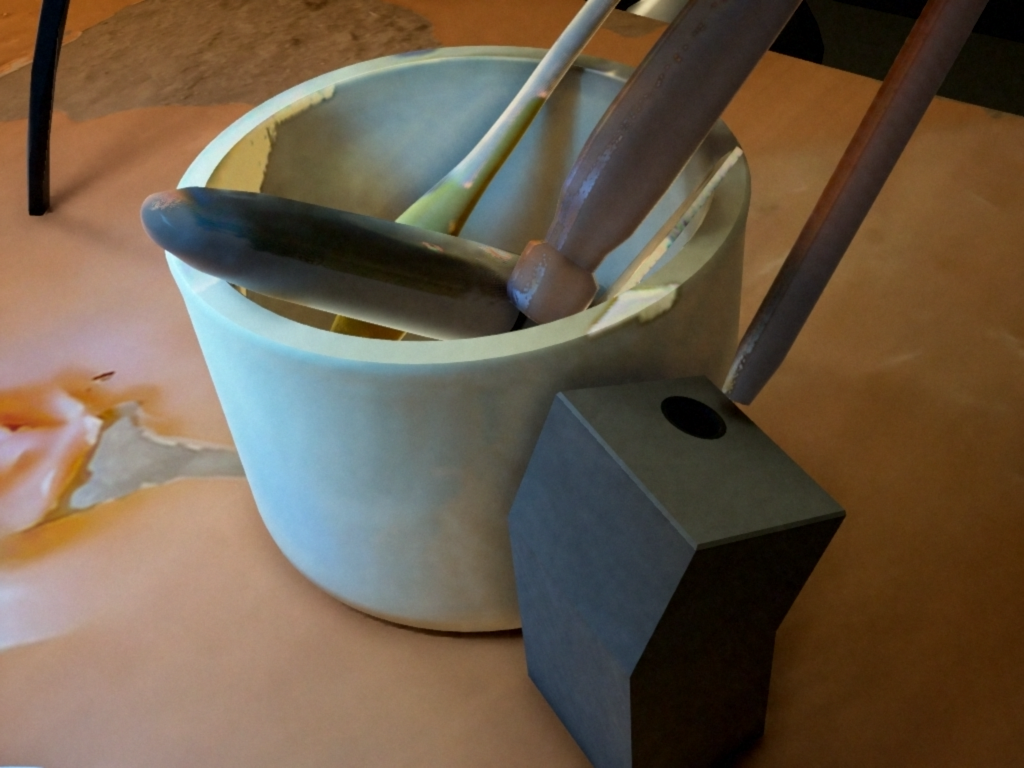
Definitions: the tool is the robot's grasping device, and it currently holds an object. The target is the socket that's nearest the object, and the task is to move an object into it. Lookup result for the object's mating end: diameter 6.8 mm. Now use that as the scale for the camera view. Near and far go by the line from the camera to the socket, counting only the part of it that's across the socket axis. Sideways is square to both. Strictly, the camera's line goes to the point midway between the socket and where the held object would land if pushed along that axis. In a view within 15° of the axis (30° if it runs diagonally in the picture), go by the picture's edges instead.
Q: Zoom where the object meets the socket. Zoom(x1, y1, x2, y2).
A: zoom(600, 210, 880, 490)
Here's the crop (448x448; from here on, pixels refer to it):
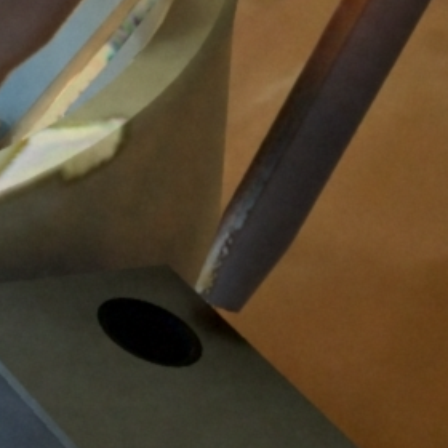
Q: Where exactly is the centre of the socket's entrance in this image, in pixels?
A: [149, 331]
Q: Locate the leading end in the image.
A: [218, 298]
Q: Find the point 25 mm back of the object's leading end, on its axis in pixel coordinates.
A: [350, 63]
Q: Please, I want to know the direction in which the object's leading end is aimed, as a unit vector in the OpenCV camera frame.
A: [-0.40, 0.84, 0.36]
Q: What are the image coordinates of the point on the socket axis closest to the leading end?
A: [159, 311]
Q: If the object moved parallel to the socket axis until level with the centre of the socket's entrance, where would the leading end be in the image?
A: [208, 318]
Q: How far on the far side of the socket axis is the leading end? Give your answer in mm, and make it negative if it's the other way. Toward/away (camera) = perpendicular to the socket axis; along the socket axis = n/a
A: 7.0
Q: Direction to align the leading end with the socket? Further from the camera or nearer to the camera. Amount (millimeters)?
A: nearer, 7.0 mm
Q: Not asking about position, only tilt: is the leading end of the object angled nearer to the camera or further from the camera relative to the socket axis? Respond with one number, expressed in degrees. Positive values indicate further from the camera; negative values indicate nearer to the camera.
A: -11
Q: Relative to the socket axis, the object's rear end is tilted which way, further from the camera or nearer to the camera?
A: further
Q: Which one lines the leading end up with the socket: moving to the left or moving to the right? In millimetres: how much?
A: left, 4.3 mm
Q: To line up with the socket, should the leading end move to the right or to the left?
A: left
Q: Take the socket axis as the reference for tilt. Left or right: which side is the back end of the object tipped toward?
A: Right
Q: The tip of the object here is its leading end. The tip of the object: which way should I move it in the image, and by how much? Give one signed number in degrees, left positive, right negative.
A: -3°
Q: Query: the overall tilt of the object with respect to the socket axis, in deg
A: 11°
